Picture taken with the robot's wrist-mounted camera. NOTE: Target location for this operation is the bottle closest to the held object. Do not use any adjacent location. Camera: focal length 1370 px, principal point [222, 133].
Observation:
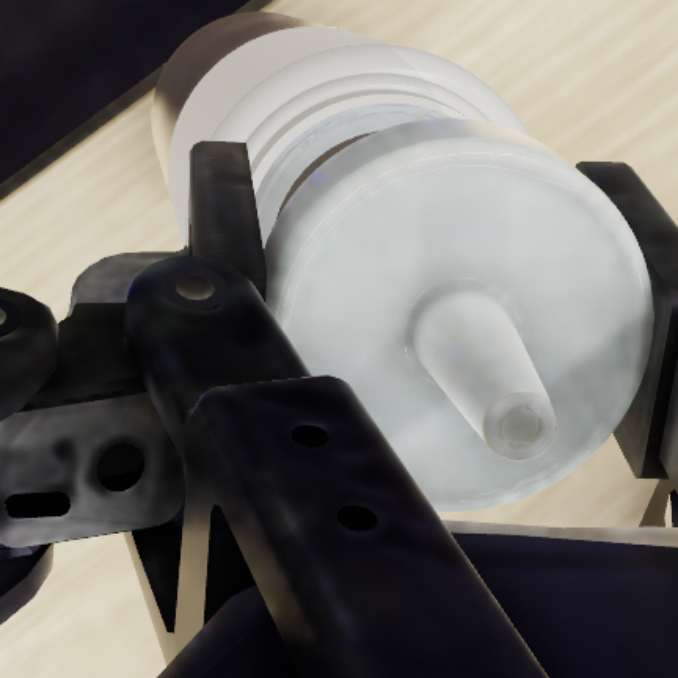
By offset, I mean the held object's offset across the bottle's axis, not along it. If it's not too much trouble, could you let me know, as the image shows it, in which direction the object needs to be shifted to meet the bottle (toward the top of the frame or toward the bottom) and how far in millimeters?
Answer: Toward the top of the frame, 1.2 mm

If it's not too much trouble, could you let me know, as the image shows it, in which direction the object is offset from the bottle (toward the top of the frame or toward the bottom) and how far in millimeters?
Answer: Toward the bottom of the frame, 1.2 mm

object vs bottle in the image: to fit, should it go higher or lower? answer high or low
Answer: high

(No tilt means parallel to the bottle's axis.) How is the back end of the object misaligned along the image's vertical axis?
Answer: Tilted down

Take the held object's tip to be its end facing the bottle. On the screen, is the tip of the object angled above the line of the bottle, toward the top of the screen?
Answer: Yes

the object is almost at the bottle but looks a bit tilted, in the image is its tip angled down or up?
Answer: its tip is angled up.

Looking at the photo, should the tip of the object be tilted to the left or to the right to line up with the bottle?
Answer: To the left.

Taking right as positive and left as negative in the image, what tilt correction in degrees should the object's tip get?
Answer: -2°

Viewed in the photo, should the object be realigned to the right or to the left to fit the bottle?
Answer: Left

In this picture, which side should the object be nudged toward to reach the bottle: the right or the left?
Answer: It should be nudged toward the left.

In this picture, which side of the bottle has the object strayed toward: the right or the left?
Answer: It has strayed toward the right.
